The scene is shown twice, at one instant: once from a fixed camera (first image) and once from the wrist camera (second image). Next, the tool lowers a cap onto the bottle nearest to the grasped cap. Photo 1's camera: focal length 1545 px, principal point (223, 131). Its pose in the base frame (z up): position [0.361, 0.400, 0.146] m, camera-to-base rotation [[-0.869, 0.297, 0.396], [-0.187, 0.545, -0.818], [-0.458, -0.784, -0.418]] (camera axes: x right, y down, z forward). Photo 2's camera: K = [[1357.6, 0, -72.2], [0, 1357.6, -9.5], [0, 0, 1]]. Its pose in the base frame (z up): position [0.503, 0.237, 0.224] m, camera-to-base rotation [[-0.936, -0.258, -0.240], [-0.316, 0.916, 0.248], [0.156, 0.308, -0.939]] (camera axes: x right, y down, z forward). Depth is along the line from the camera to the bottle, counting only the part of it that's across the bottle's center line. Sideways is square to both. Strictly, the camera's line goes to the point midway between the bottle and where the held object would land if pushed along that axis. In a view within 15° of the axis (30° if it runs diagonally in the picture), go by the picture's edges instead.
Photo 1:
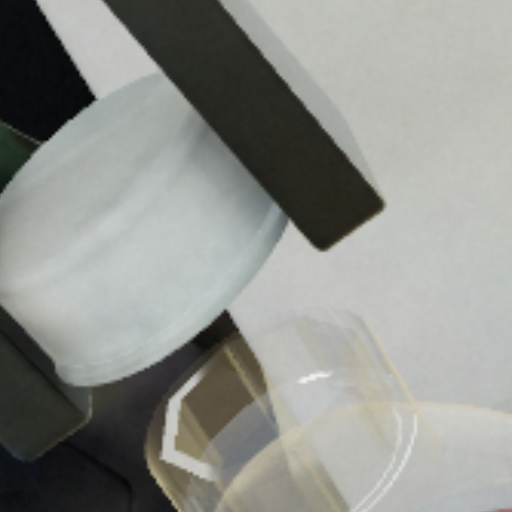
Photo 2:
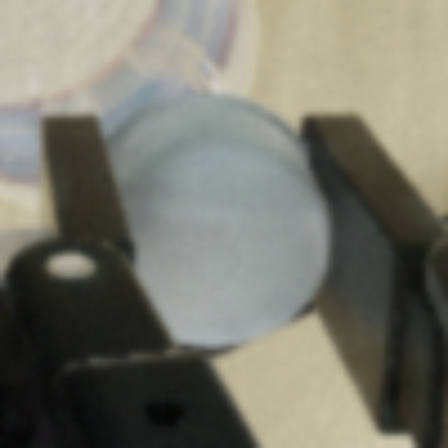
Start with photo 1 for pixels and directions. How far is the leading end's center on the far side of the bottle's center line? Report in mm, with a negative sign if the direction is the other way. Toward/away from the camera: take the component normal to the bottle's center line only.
0.0

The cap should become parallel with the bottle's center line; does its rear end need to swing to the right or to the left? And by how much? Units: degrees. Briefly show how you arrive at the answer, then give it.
Leading end at (170, 261)
10 mm back along its center line: (100, 186)
If it were straight, that would be at (116, 176)
The difference has a component of 18.9 px to the left
At about 11.32 px/mm, that's 18.9 / 11.32 = 1.7 mm
Its rear end leans asin(1.7 / 10) = 10° that way, so its leading end points to the right
Answer: 10 degrees right
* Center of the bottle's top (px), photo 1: (259, 394)
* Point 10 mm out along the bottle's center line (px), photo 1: (211, 317)
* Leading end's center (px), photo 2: (199, 201)
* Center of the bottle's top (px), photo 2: (158, 142)
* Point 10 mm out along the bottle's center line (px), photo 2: (182, 174)
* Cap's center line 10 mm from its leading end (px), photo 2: (213, 240)
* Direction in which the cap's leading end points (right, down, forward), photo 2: [0.02, -0.30, 0.95]
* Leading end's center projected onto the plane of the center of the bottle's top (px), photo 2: (155, 143)
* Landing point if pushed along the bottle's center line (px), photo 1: (255, 396)

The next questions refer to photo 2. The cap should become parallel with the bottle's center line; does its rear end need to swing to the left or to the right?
Right
